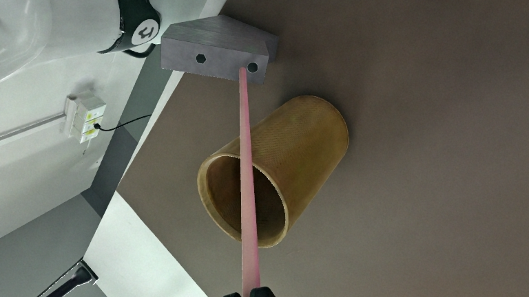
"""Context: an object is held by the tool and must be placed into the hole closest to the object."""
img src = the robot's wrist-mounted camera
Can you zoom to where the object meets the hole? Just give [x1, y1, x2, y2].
[180, 60, 280, 160]
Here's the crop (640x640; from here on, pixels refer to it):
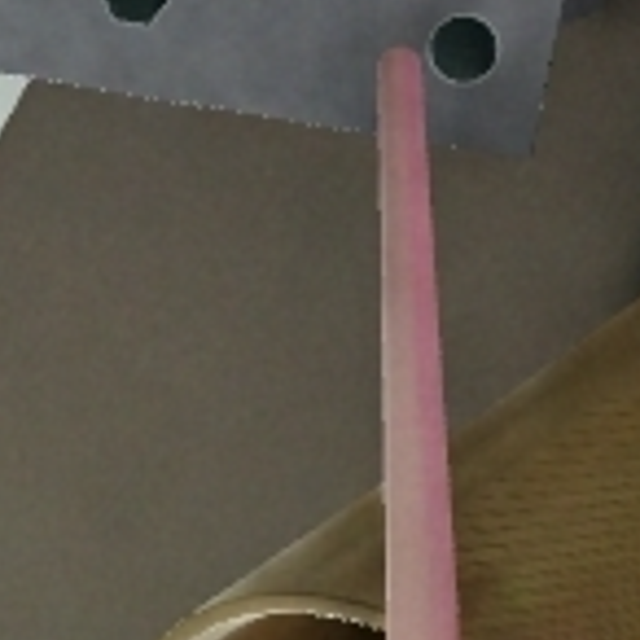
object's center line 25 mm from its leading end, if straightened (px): [403, 133]
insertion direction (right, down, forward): [-0.08, -0.54, 0.84]
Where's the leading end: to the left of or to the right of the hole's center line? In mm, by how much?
8.1 mm left
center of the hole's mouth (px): [464, 49]
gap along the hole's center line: 3.8 mm
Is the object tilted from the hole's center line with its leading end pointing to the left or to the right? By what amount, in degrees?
1° right
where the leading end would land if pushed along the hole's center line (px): [398, 50]
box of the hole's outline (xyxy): [430, 16, 497, 82]
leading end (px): [399, 60]
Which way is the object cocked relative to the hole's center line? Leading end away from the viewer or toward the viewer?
toward
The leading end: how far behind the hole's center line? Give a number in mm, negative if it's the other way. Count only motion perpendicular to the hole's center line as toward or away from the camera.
-0.7
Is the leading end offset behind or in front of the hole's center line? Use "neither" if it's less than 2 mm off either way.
neither
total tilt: 10°
